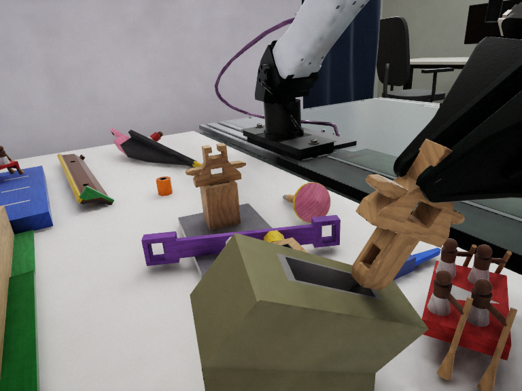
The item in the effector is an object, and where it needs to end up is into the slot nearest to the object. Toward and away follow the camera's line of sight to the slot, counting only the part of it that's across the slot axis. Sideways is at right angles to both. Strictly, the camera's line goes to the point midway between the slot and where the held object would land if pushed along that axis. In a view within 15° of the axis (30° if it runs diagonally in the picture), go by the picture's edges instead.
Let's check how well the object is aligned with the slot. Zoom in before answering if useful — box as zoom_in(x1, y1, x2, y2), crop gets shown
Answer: zoom_in(240, 130, 490, 380)
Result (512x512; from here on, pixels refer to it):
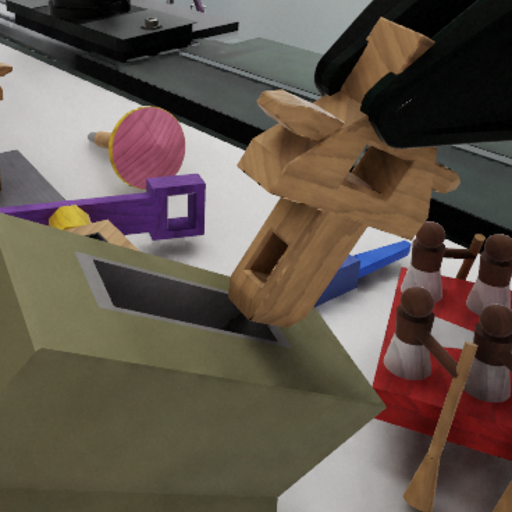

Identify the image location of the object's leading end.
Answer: (257, 313)

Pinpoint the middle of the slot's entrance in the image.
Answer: (190, 302)

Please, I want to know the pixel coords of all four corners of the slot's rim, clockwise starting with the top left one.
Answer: (92, 259), (251, 300), (278, 342), (114, 306)

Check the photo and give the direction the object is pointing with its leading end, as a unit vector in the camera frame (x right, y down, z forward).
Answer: [-0.44, 0.86, 0.27]

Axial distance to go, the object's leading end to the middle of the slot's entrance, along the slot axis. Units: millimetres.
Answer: 2 mm

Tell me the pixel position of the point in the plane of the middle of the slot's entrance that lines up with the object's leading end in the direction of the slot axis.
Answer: (250, 320)

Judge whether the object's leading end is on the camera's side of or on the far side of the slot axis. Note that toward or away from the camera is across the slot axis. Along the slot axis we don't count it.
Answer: far side

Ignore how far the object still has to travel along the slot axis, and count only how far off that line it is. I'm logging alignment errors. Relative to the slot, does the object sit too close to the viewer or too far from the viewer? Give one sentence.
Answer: It sits too far from the viewer.

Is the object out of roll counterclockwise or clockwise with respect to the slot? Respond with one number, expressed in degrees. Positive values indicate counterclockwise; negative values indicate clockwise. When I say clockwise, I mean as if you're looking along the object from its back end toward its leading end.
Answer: -0.7

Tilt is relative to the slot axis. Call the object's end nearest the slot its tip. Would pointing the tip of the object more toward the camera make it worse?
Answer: Yes

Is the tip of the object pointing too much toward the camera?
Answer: Yes

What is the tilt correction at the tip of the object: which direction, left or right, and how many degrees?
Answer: Left, 10.3°

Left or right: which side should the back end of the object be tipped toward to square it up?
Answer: Right

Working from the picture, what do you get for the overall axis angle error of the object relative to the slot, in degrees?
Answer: 11.2 degrees
